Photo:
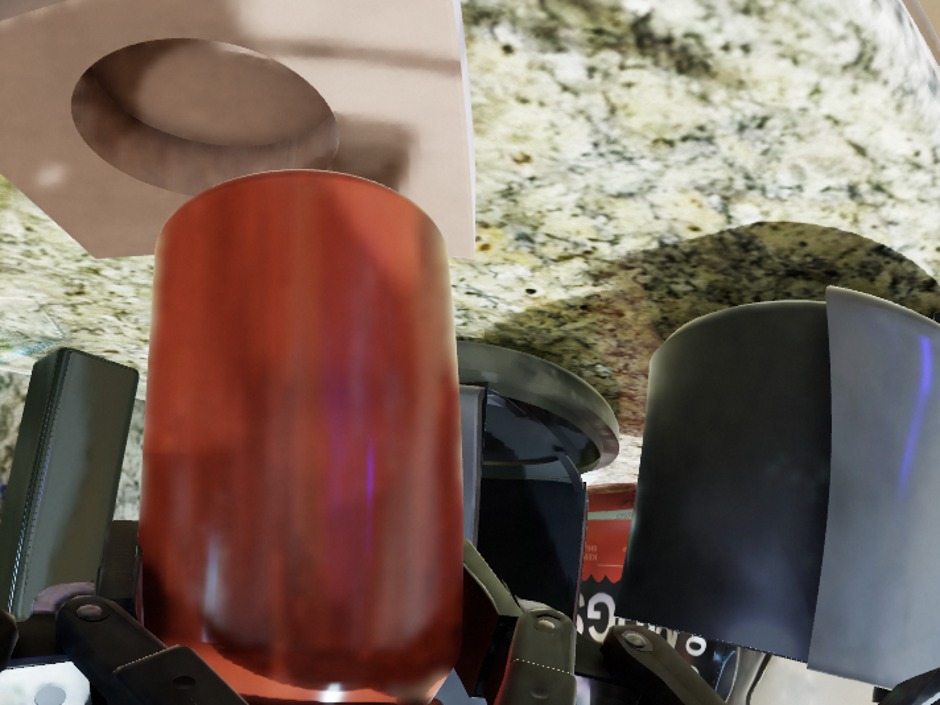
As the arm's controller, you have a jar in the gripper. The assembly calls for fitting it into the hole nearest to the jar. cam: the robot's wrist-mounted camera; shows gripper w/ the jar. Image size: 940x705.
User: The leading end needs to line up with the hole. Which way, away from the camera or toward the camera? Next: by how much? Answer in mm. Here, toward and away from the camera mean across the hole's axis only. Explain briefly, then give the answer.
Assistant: Leading end at (301, 246), hole at (203, 129)
Gap along the axis ≈ 36.7 mm
Pushed straight in, it lands at (315, 134)
Its miss has a component of 13.7 px toward the camera
Scale that way ≈ 2.12 px/mm
Offset = 13.7 / 2.12 = 6.5 mm
Answer: 6.5 mm away

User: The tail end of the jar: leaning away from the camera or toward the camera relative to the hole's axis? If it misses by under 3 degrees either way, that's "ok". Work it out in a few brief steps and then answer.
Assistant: If it were straight, the jar would be seen about 61° from end-on
It's seen about 59° from end-on
Its tail end leans 61 - 59 = 2° toward the camera, so its leading end points away from the camera
Answer: ok

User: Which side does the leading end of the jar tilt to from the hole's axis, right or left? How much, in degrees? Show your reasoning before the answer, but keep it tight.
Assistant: Leading end at (301, 246)
50 mm back along its center line: (302, 436)
If it were straight, that would be at (274, 435)
The difference has a component of 27.2 px right
At about 4.34 px/mm, that's 27.2 / 4.34 = 6.3 mm
Its tail end leans asin(6.3 / 50) = 7° that way, so its leading end points left
Answer: 7 degrees left
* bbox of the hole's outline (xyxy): [71, 38, 338, 199]
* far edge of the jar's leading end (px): (282, 304)
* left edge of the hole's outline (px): (72, 116)
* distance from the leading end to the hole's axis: 30.9 mm
